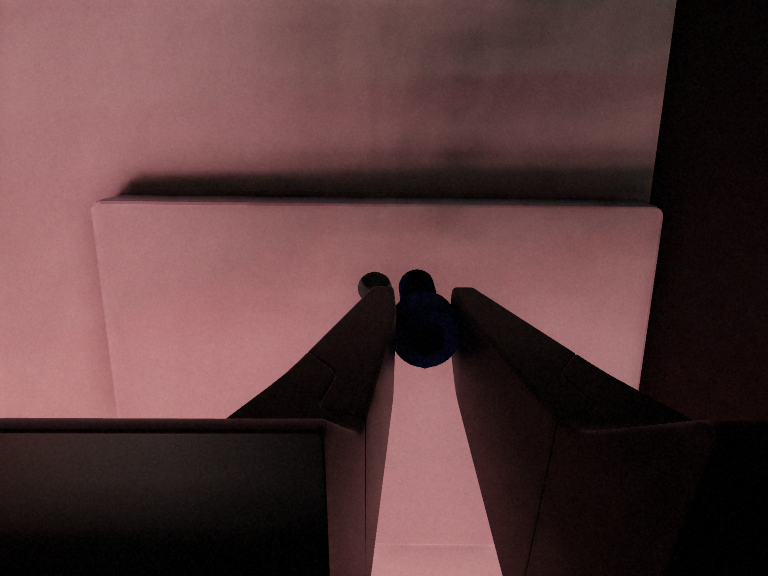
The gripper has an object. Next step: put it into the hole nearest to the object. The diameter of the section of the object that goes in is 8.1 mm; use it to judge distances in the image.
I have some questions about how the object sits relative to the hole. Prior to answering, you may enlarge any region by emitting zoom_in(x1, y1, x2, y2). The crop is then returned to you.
zoom_in(300, 210, 470, 380)
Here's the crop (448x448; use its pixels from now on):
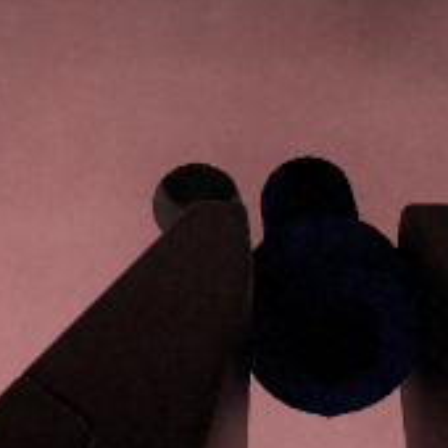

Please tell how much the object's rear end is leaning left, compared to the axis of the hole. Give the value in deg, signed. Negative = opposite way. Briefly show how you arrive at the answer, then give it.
Leading end at (306, 198)
20 mm back along its center line: (323, 288)
If it were straight, that would be at (319, 267)
The difference has a component of 4.0 px right
At about 13.39 px/mm, that's 4.0 / 13.39 = 0.3 mm
Its rear end leans asin(0.3 / 20) = 1° that way, so its leading end points left
Final answer: -1

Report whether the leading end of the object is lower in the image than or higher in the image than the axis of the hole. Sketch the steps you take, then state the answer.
Leading end at (306, 198), hole at (197, 206)
Gap along the axis ≈ 21.0 mm
Pushed straight in, it lands at (295, 145)
Its miss has a component of 61.0 px up in the image
Scale that way ≈ 9.5 px/mm
Offset = 61.0 / 9.5 = 6.4 mm
Final answer: higher

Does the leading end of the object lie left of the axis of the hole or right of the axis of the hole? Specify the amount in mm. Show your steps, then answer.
Leading end at (306, 198), hole at (197, 206)
Gap along the axis ≈ 21.0 mm
Pushed straight in, it lands at (295, 145)
Its miss has a component of 97.8 px right
Scale that way ≈ 9.79 px/mm
Offset = 97.8 / 9.79 = 10.0 mm
Final answer: right, 10.0 mm

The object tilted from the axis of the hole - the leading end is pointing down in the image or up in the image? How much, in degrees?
up, 5°
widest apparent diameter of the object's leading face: 94 px
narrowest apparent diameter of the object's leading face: 86 px
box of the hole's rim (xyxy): [154, 163, 241, 247]
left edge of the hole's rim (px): (153, 206)
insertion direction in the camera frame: [0.01, -0.26, 0.97]
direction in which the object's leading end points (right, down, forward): [-0.01, -0.34, 0.94]
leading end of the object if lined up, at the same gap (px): (192, 267)
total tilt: 5°
